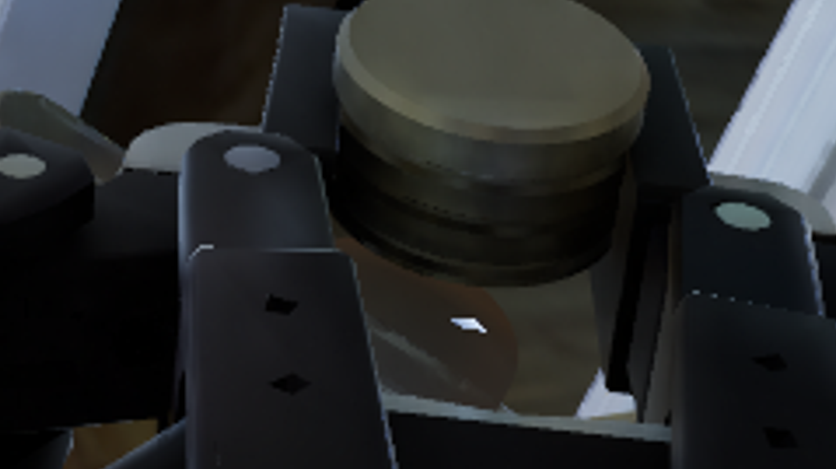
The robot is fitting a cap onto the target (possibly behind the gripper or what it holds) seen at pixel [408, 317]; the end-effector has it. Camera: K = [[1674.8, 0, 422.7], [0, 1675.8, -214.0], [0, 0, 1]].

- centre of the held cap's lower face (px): [471, 191]
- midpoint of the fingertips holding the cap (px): [467, 109]
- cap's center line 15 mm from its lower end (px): [492, 63]
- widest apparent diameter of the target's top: 239 px
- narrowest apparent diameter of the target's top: 145 px
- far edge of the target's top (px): [437, 254]
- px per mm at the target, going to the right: 9.6
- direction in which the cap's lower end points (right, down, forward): [-0.13, 0.93, 0.35]
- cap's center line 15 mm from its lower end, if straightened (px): [527, 71]
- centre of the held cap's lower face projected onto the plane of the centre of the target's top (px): [413, 315]
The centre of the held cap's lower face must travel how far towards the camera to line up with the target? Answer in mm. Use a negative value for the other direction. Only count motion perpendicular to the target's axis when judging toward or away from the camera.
0.7
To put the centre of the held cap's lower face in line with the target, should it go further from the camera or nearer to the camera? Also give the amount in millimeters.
nearer, 0.7 mm
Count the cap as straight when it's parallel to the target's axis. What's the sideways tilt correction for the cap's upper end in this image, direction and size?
Right, 13°
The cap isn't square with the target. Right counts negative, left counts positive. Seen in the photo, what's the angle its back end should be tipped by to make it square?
-13°
